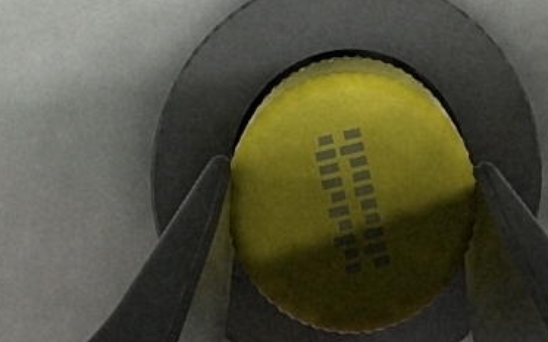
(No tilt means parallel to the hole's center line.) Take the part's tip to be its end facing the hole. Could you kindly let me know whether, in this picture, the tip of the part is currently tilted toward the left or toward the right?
The tip is tilted toward the right.

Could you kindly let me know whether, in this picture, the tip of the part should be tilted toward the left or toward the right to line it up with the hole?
The tip should be tilted toward the left.
